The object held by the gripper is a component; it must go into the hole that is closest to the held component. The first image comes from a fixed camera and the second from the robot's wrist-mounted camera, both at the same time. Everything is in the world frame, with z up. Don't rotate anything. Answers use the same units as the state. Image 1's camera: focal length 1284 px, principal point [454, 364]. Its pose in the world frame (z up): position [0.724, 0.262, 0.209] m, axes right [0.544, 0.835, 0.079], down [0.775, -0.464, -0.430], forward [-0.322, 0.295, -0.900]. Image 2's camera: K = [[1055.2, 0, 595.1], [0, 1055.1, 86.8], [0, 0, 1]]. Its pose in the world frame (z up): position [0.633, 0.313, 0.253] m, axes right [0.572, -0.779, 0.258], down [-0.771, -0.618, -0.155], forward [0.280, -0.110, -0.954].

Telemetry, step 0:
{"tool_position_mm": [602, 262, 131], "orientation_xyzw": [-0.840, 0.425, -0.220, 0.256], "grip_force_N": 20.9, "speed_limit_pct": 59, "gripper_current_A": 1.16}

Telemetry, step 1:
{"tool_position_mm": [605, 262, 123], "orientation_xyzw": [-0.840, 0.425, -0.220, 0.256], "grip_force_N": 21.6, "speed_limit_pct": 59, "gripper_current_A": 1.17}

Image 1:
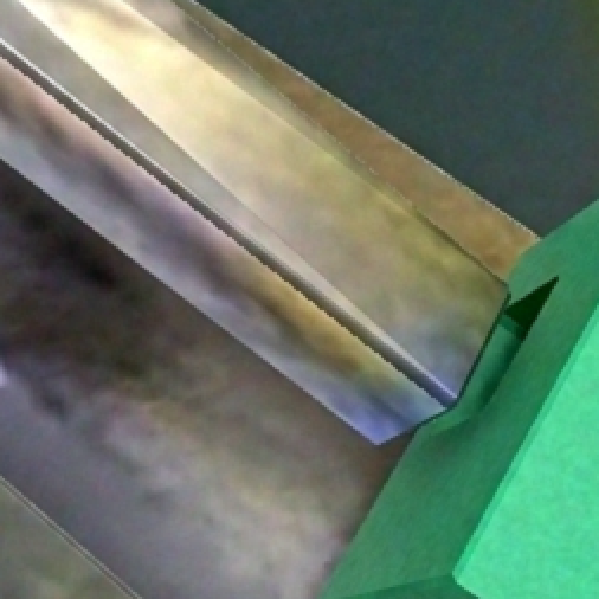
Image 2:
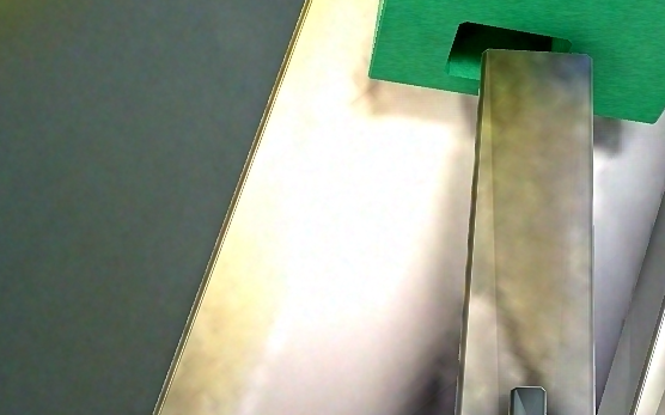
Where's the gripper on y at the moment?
262
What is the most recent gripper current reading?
1.17 A
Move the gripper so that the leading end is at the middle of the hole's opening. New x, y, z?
[605, 268, 121]
